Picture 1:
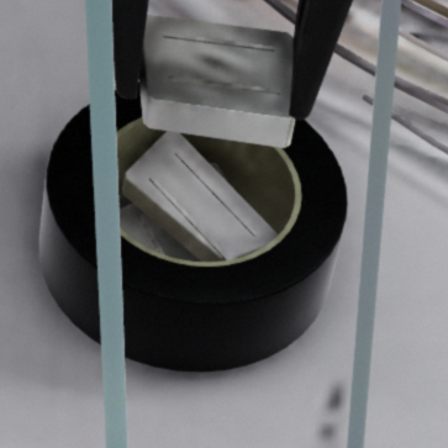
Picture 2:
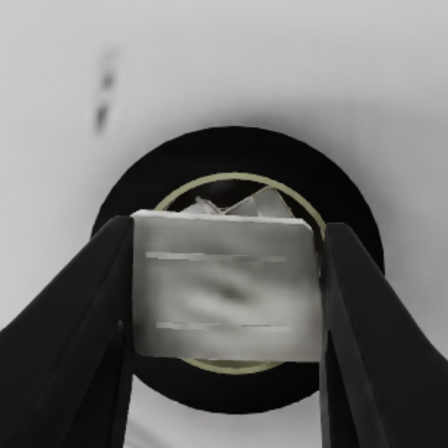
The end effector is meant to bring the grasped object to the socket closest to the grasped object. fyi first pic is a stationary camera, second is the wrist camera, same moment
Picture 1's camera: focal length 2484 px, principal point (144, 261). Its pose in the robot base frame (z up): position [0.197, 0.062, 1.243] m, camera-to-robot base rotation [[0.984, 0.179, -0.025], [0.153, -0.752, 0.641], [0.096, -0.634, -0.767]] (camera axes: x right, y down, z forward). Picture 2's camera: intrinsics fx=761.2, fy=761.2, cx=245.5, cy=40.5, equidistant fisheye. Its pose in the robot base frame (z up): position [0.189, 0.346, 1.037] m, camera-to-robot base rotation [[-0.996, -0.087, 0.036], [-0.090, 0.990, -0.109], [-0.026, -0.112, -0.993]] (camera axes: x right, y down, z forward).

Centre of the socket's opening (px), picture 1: (197, 185)
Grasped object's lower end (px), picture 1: (211, 97)
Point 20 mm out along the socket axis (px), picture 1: (209, 113)
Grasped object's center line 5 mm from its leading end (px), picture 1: (214, 78)
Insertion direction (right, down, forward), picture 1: [-0.10, 0.63, 0.77]
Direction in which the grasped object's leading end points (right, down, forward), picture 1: [-0.09, 0.61, 0.79]
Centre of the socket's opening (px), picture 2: (234, 276)
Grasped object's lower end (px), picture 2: (230, 280)
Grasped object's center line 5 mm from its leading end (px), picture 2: (228, 286)
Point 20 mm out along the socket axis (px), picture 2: (229, 299)
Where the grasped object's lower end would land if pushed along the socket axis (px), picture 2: (237, 249)
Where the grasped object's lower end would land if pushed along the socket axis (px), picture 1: (193, 205)
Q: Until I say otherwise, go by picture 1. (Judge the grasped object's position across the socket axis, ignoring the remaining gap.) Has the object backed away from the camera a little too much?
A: No
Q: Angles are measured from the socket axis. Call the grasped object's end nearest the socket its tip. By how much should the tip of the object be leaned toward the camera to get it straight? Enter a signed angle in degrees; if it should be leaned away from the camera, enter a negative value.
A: 2°
